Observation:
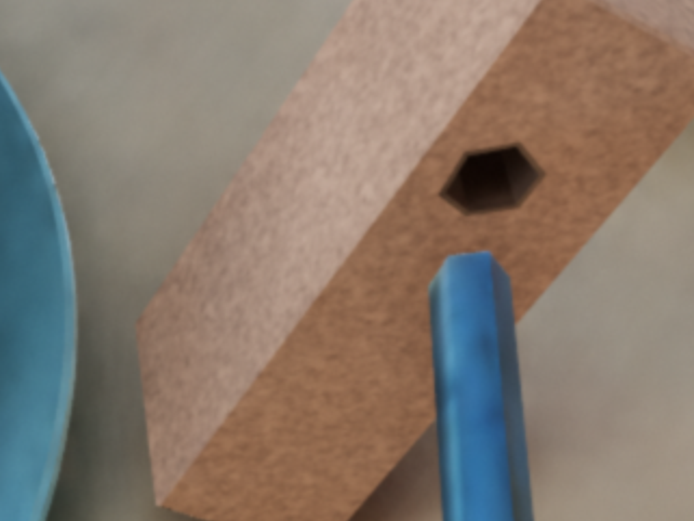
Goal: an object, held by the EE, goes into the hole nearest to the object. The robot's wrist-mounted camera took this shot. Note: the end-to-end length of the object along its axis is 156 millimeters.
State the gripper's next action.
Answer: Tilt the object's rear end 6 deg to the right and 4 deg away from the viewer, pivoting on its leading end. Move the object 4.6 mm to the right and 8.1 mm away from the viewer. Then slide it straight in.

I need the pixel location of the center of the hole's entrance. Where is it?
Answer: (492, 179)

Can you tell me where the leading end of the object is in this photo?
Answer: (469, 274)

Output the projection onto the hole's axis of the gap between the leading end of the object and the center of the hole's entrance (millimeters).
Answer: 20.7 mm

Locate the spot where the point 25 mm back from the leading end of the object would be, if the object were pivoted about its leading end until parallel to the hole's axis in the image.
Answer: (519, 474)

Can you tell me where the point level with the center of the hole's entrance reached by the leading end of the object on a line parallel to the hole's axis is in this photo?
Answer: (432, 130)

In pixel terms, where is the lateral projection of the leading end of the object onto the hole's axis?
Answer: (531, 322)

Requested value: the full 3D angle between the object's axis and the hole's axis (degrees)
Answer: 7 deg
